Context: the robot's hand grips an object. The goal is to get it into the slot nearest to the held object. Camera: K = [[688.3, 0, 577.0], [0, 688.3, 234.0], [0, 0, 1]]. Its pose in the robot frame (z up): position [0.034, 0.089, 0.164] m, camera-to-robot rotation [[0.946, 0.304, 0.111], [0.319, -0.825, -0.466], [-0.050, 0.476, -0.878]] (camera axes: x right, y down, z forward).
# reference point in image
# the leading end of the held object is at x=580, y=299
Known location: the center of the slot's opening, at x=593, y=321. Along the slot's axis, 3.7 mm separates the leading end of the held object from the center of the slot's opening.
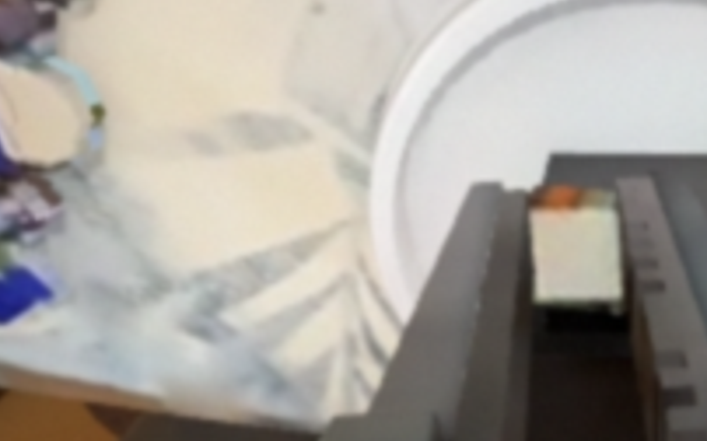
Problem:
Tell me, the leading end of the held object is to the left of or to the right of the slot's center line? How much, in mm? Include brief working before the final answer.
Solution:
Leading end at x=580, y=299, slot at x=593, y=321
Gap along the axis ≈ 3.7 mm
Pushed straight in, it lands at x=580, y=323
Its miss has a component of 13.3 px left
Scale that way ≈ 7.87 px/mm
Offset = 13.3 / 7.87 = 1.7 mm
Answer: 1.7 mm left

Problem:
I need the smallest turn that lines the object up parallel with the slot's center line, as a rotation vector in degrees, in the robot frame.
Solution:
[0, 0, 0]

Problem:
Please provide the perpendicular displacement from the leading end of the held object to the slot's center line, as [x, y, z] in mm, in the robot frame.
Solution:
[1.6, 0.6, -0.5]

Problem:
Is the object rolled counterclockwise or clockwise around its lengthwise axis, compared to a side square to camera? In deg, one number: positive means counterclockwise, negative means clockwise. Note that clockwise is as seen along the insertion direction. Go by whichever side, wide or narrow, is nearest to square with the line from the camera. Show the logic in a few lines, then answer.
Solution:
Across its leading end, its midline runs from x=535, y=292 to x=626, y=305
Square to the camera, that would run from x=533, y=299 to x=627, y=298
So it's rolled about 14° clockwise
Answer: -14

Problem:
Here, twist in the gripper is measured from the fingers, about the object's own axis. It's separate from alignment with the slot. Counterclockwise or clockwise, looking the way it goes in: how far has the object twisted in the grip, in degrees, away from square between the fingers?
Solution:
clockwise, 16 degrees

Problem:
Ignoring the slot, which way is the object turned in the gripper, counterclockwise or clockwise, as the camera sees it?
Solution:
It's turned clockwise in the gripper.

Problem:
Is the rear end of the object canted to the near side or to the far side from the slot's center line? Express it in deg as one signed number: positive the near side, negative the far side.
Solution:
0

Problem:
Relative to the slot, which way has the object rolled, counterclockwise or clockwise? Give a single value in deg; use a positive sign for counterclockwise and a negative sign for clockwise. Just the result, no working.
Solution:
-10

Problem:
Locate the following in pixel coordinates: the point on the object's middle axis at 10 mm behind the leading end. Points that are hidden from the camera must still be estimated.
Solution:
x=579, y=228

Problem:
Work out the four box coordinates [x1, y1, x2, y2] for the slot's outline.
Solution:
[543, 309, 643, 333]

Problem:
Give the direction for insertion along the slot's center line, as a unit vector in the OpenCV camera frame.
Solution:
[0.01, 0.88, 0.48]

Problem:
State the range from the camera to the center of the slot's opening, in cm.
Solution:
8.8 cm

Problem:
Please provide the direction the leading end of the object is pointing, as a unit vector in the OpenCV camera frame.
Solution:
[0.01, 0.88, 0.48]

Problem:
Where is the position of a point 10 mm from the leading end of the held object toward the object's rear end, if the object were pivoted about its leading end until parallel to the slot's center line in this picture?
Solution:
x=579, y=228
